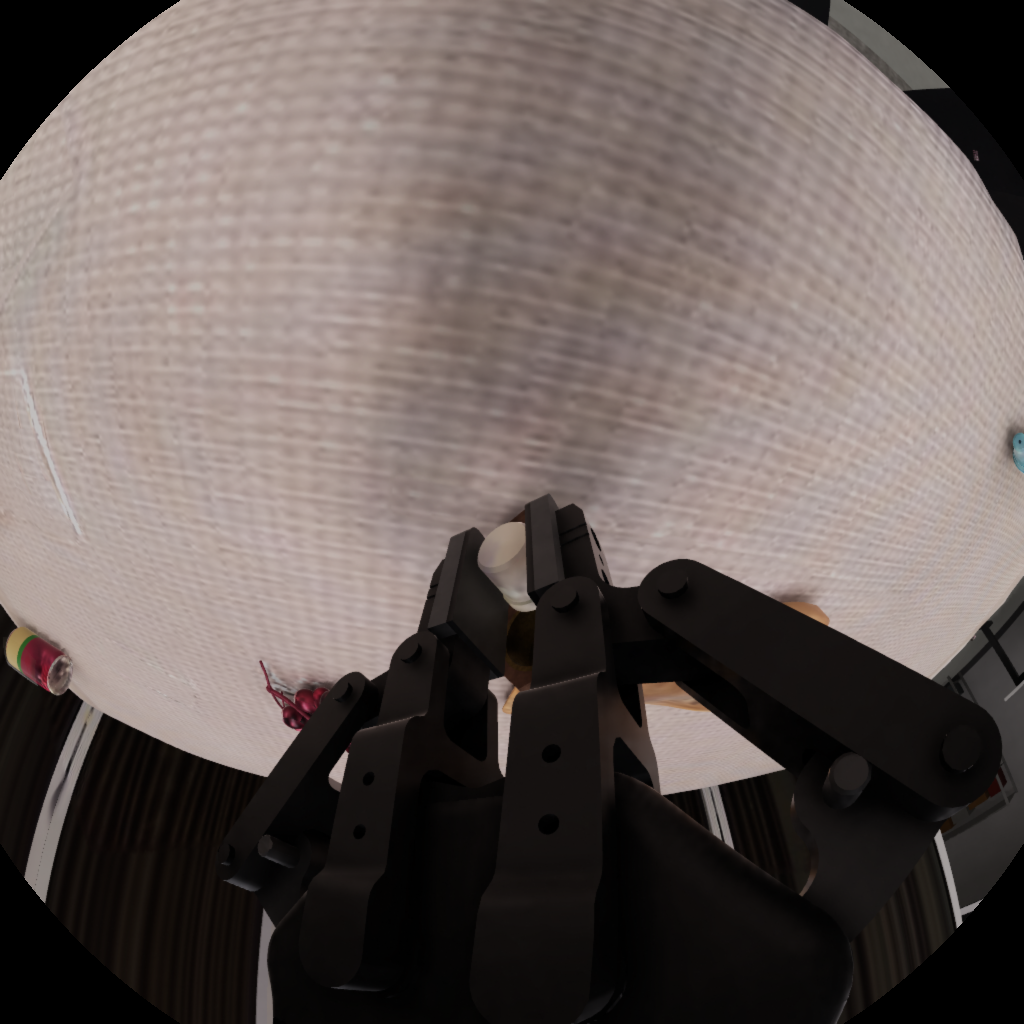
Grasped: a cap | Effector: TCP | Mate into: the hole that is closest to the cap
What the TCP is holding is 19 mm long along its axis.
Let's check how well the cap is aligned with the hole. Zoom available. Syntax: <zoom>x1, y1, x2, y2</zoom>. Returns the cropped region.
<zoom>430, 530, 630, 730</zoom>
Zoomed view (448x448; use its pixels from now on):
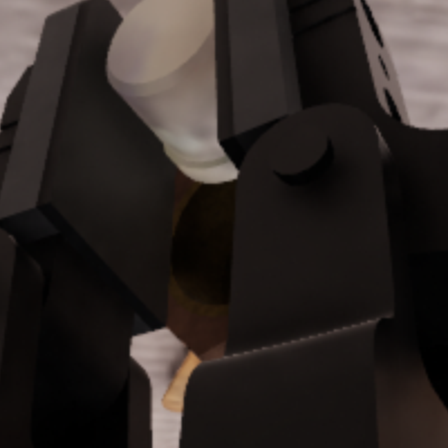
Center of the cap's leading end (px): [234, 125]
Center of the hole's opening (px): [232, 229]
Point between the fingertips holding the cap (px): [194, 55]
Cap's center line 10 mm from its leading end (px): [196, 76]
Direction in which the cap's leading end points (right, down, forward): [0.48, 0.69, 0.55]
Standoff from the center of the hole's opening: 11.7 mm
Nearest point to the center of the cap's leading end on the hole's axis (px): [174, 190]
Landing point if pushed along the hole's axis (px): [289, 167]

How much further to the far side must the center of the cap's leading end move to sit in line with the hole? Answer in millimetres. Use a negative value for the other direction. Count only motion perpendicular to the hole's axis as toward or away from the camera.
+2.0

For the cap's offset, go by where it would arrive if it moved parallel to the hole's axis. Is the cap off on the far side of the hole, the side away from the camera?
No

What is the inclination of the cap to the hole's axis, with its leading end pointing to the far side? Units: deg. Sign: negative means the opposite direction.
+7

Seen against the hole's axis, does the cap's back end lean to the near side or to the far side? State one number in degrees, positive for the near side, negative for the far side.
+7

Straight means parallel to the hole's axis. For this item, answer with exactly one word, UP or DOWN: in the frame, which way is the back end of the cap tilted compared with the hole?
UP
